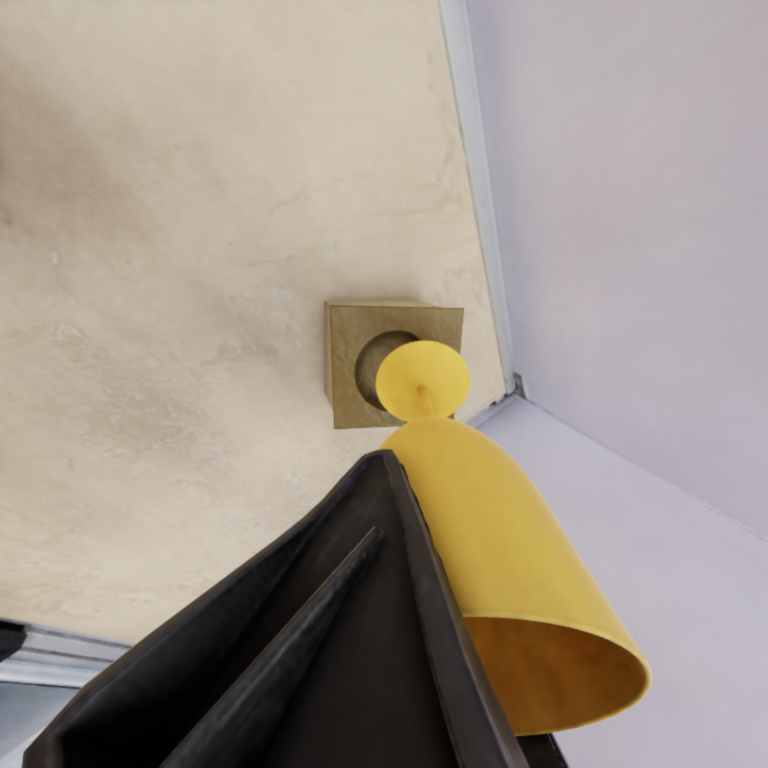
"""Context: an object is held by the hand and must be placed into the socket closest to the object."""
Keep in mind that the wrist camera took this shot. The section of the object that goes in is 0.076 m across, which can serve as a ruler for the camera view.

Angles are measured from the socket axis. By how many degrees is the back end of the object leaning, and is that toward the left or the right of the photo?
12°, toward the left.
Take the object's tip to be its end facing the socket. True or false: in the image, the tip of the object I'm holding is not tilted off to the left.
True
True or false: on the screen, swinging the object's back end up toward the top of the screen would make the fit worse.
False
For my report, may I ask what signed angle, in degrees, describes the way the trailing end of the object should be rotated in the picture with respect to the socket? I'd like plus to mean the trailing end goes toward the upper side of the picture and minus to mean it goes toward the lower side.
+14°
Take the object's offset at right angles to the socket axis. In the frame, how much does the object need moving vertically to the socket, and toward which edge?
2 mm, toward the top edge
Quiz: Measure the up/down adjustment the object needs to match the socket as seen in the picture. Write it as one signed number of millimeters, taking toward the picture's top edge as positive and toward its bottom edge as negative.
+2 mm
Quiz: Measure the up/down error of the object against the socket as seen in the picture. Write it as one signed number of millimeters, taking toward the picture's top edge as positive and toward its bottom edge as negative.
-2 mm
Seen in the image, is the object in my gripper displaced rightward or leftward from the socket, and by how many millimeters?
Rightward, 14 mm
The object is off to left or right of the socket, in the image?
Right
